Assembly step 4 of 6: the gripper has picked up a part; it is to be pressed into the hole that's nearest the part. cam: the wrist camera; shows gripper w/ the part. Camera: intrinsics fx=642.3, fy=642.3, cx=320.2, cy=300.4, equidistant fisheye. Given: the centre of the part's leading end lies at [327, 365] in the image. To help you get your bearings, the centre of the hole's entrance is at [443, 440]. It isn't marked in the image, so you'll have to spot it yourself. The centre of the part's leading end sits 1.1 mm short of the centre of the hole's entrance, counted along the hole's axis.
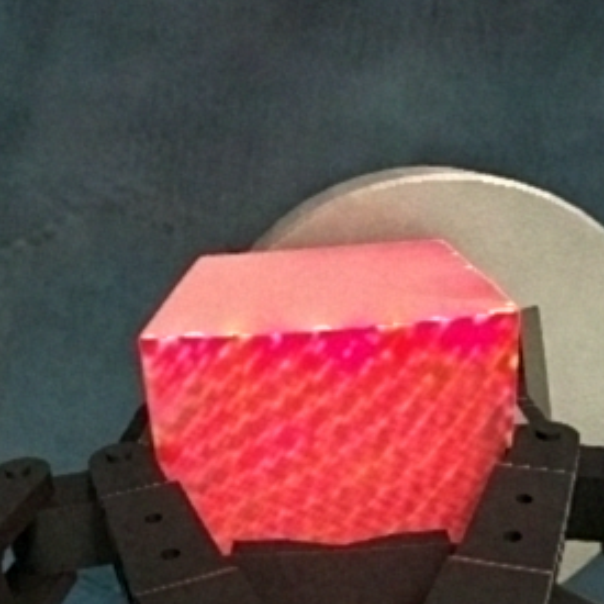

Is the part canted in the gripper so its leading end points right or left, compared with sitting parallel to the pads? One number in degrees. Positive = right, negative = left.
0
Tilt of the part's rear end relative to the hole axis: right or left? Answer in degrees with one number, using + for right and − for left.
0
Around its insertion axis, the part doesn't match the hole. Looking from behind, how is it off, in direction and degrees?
Clockwise by 10°
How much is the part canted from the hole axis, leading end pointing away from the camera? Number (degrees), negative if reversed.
-1
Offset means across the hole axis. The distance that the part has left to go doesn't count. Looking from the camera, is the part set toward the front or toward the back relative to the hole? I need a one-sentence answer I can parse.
It is set toward the front.
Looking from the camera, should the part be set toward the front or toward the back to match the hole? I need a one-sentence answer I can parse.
It should be set toward the back.
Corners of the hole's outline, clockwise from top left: [303, 361], [538, 304], [560, 504], [356, 556]
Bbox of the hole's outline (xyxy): [303, 304, 560, 556]
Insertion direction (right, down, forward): [-0.01, -0.25, 0.97]
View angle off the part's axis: 21 degrees
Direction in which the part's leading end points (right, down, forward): [-0.01, -0.26, 0.97]
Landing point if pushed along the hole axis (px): [327, 363]
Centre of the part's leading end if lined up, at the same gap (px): [444, 442]
